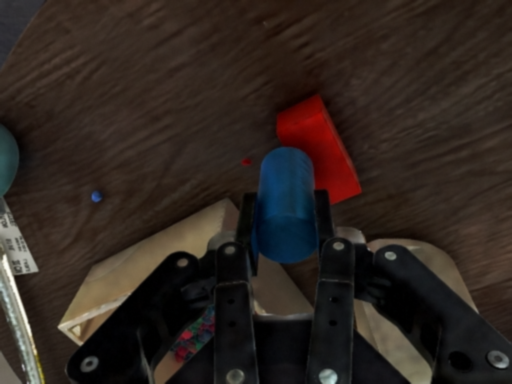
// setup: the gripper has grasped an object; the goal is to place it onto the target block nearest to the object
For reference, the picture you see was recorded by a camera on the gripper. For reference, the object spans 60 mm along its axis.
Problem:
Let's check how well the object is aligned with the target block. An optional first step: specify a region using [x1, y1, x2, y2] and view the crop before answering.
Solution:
[170, 20, 460, 310]
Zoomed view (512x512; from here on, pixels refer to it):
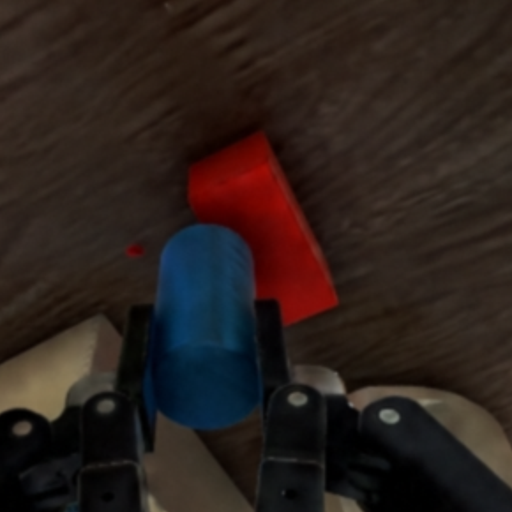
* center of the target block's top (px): [265, 254]
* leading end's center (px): [206, 263]
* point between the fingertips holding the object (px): [204, 327]
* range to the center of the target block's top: 24.7 cm
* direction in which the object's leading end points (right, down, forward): [0.07, -0.58, 0.81]
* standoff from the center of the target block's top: 0.6 cm
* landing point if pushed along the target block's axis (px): [206, 253]
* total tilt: 3°
